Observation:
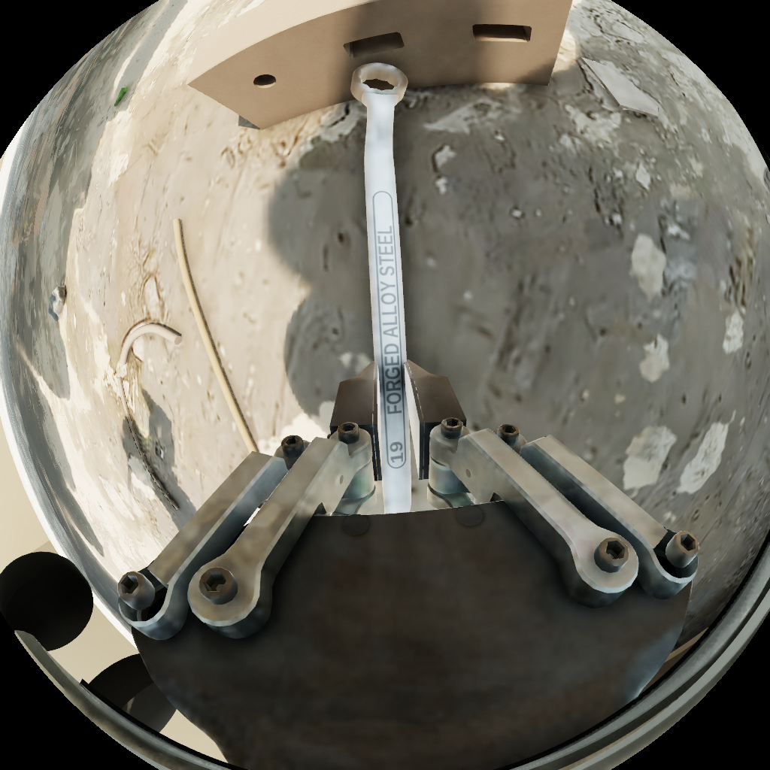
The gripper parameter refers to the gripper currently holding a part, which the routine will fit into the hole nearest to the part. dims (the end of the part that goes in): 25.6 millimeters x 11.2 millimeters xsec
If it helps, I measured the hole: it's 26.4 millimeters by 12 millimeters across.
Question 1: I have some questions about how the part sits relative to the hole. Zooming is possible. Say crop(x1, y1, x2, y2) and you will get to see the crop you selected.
crop(210, 0, 470, 260)
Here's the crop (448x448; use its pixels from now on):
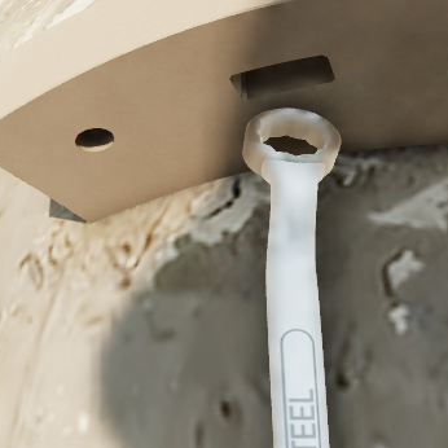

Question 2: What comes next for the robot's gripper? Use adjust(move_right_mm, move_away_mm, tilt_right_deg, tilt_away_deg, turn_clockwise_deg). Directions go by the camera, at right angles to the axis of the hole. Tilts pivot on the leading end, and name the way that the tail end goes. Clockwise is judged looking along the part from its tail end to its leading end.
adjust(-0.8, -14.1, 0, 4, -25)

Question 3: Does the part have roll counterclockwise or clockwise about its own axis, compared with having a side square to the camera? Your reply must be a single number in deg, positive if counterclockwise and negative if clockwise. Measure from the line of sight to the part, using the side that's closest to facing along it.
-12
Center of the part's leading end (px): (289, 118)
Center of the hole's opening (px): (282, 77)
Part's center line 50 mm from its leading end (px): (297, 240)
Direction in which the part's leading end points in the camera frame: [-0.05, -0.98, -0.17]
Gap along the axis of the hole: 0.0051 m
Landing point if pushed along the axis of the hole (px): (288, 108)
